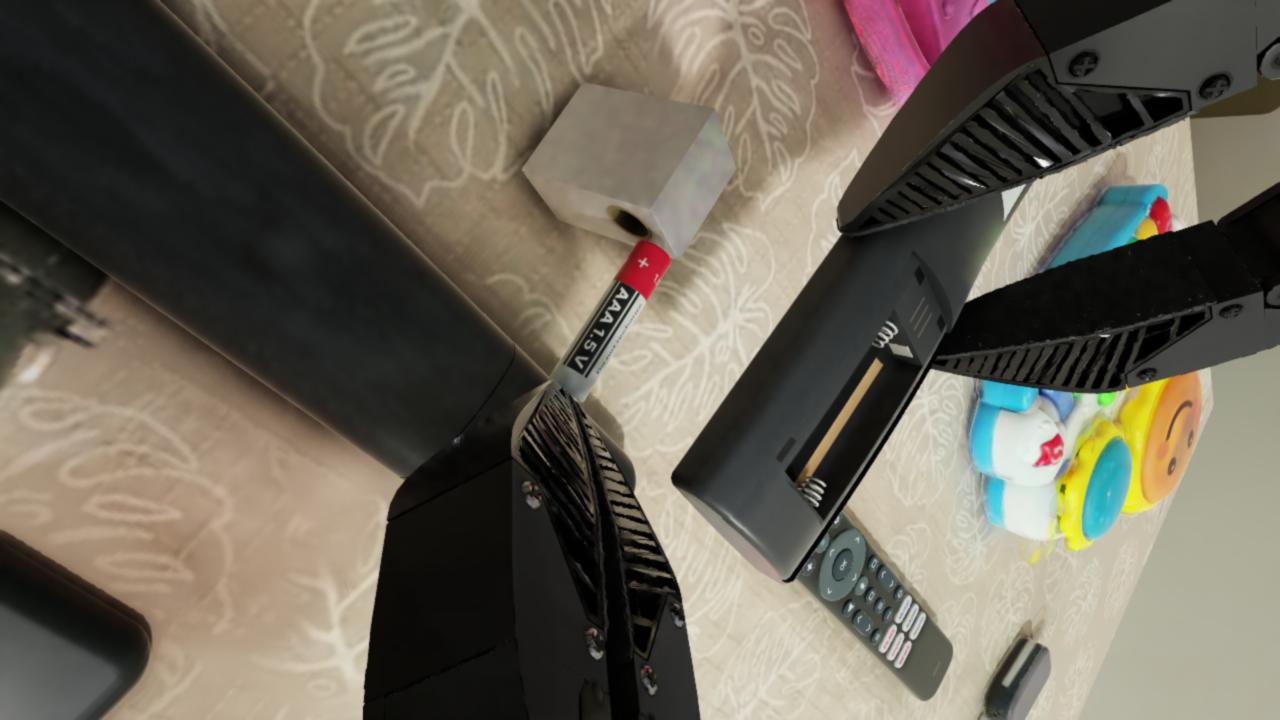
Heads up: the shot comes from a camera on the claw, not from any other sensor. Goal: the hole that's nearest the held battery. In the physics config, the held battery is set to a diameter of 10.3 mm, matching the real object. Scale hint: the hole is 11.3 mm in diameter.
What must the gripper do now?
Move the held battery 9 mm left and 3 mm farther from the camera. Then push it straight in.
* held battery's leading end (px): (657, 248)
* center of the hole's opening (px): (629, 223)
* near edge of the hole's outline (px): (633, 215)
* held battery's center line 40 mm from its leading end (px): (573, 377)
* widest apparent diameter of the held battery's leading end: 39 px
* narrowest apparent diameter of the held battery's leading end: 14 px
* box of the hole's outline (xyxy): [610, 208, 648, 236]
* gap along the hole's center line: 3 mm
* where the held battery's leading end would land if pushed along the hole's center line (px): (662, 239)
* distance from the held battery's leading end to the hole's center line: 10 mm
